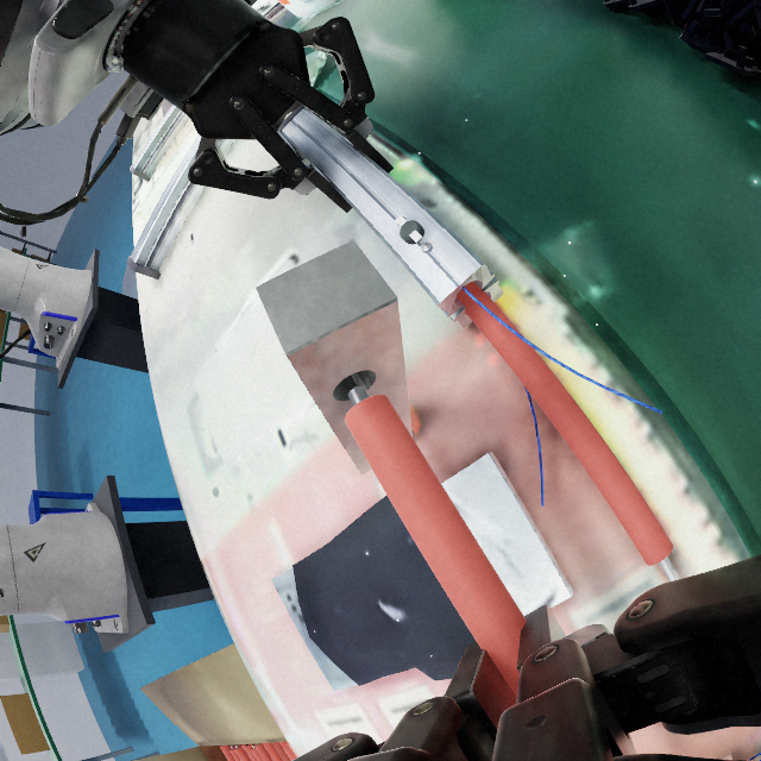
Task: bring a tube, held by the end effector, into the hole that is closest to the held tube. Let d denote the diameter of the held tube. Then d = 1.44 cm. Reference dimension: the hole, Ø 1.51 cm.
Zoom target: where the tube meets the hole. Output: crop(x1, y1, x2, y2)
crop(240, 300, 500, 560)
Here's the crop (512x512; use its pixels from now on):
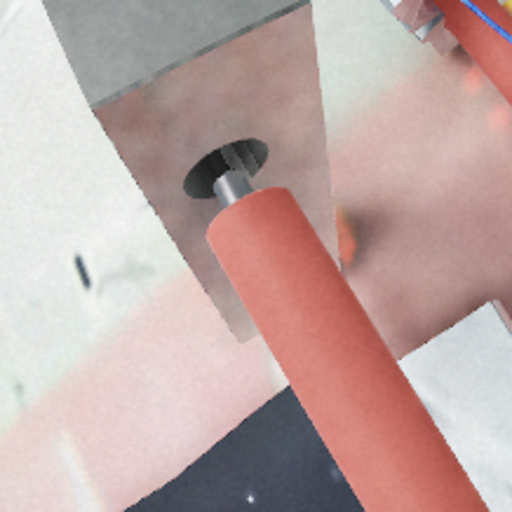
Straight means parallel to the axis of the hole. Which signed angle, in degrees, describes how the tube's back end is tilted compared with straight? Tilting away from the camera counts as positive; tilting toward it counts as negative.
+5°
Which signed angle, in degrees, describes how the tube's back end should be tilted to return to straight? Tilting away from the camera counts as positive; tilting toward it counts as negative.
-5°
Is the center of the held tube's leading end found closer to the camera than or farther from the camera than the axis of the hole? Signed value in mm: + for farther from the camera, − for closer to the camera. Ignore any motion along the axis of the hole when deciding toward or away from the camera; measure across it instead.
-4.4
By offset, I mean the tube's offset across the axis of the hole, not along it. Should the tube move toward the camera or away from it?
away
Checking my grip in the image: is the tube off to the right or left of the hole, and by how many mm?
Left, 0.7 mm
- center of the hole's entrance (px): (226, 169)
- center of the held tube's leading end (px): (225, 177)
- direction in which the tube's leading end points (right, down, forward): [-0.49, -0.79, 0.37]
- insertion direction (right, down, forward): [-0.47, -0.76, 0.45]
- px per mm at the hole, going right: 6.2
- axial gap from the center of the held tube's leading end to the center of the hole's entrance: 3.4 mm
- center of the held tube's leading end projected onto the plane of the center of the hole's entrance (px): (216, 160)
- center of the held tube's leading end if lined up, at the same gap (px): (236, 186)
